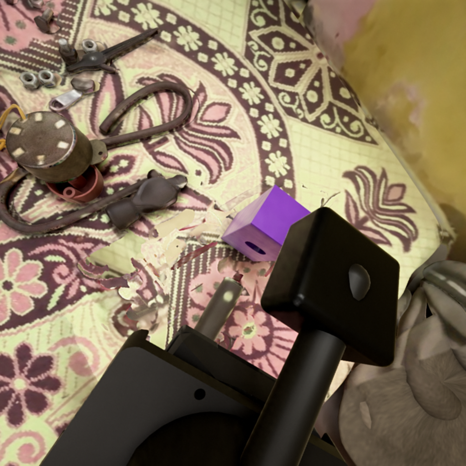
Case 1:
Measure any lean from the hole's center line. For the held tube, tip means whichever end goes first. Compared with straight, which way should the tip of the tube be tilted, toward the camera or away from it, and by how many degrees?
Toward the camera, 4°

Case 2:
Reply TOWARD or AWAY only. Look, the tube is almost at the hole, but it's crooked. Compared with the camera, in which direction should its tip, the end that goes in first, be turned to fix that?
TOWARD
